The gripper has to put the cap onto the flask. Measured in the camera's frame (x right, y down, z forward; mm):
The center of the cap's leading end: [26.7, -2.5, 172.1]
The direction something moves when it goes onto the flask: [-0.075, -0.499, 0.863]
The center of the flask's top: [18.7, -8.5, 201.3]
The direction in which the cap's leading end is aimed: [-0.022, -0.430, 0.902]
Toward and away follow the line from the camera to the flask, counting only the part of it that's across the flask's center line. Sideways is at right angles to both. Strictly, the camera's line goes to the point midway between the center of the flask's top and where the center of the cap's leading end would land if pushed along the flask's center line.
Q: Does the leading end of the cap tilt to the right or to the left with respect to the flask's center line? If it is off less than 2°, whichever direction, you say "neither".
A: neither
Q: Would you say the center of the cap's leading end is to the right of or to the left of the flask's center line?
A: right
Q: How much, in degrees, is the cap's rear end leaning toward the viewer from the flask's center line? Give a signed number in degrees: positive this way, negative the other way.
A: 5
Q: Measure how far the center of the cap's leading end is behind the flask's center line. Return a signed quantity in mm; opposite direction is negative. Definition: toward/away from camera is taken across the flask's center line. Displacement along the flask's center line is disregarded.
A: -7
